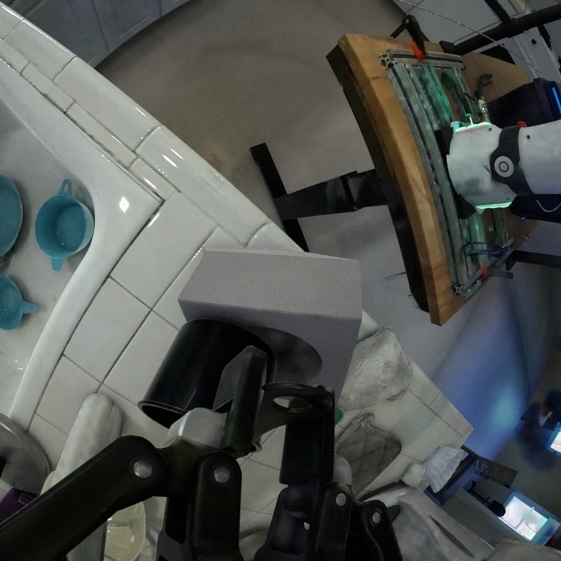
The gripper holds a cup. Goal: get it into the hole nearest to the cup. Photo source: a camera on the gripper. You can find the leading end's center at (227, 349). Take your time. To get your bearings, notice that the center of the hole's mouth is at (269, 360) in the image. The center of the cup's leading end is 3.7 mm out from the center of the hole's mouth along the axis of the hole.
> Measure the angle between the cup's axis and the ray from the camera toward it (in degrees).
62°
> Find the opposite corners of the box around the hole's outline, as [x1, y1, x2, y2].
[218, 326, 322, 384]
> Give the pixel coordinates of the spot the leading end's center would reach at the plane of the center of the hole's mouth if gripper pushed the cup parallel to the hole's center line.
(229, 345)
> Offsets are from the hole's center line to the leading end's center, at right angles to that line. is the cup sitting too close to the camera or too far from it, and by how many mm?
too close to the camera, 3.3 mm
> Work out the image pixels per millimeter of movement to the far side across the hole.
0.7
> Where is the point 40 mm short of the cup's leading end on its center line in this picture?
(208, 401)
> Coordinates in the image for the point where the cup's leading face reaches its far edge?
(224, 370)
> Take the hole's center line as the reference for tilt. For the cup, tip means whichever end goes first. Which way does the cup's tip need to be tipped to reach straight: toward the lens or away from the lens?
Away from the lens, by 2°.
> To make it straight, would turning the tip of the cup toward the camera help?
No
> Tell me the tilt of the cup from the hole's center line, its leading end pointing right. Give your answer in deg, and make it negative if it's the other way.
1
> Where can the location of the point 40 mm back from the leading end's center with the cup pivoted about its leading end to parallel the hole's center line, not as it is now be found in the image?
(209, 401)
